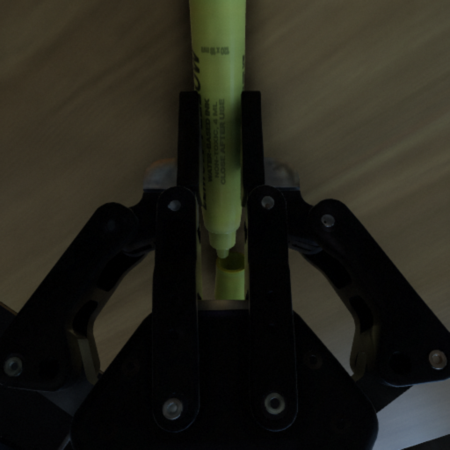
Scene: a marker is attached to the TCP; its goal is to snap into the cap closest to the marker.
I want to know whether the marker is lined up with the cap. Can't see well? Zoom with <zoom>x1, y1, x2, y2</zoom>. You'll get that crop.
<zoom>180, 190, 280, 290</zoom>
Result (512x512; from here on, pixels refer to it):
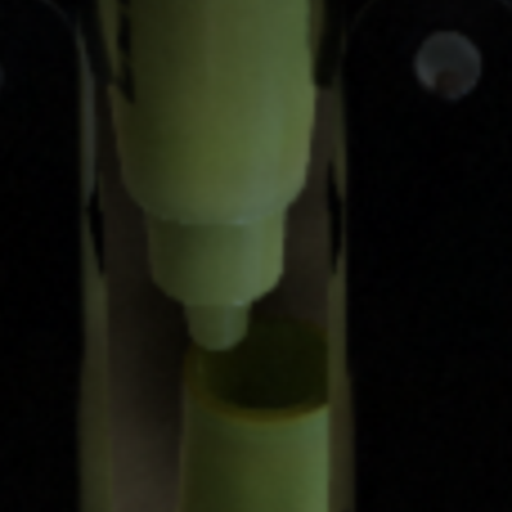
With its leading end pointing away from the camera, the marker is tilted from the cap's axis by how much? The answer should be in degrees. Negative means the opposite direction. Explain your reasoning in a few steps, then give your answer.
If it were straight, the marker would be seen about 51° from end-on
It's seen about 52° from end-on
Its rear end leans 52 - 51 = 1° further from the camera, so its leading end points nearer to the camera
Final answer: -1
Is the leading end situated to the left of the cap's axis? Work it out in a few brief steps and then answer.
Leading end at [218, 349], cap at [266, 364]
Gap along the axis ≈ 2.1 mm
Pushed straight in, it lands at [218, 366]
Its miss has a component of 48.0 px to the left
Scale that way ≈ 10.74 px/mm
Offset = 48.0 / 10.74 = 4.5 mm
Final answer: Yes
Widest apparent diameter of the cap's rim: 137 px
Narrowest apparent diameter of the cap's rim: 87 px
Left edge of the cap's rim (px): [197, 366]
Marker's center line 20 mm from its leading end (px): [214, 167]
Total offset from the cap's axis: 4.5 mm
